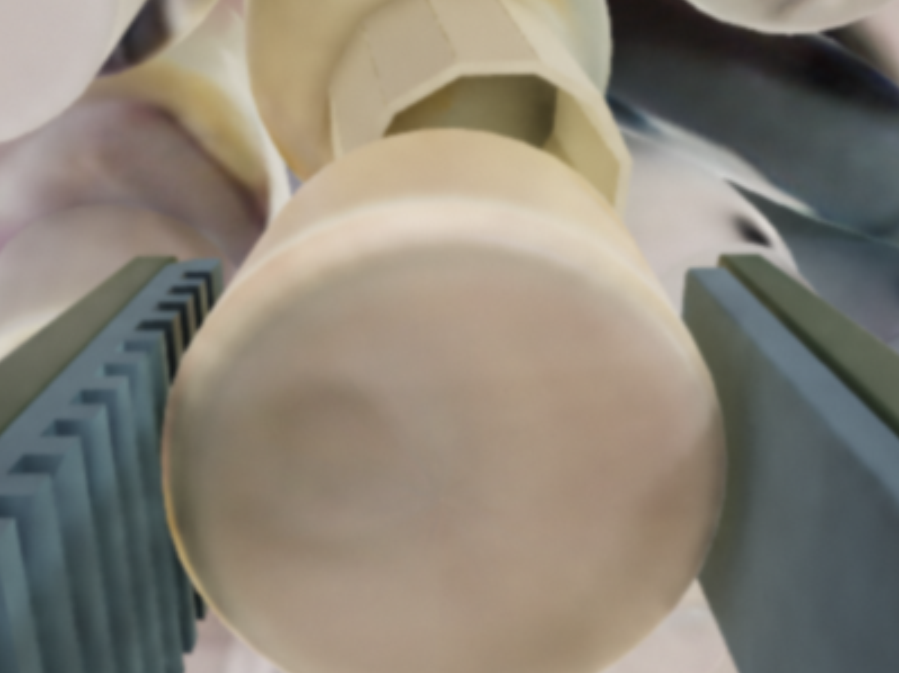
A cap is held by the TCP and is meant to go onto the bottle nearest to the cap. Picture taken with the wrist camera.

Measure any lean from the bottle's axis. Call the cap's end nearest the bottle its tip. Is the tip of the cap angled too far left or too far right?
Too far right

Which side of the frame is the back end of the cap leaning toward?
Left

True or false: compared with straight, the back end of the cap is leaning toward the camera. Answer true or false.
true

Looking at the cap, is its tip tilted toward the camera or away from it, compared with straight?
away

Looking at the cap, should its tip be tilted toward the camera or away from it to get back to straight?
toward

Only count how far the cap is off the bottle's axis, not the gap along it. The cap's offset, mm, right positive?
-8.8 mm
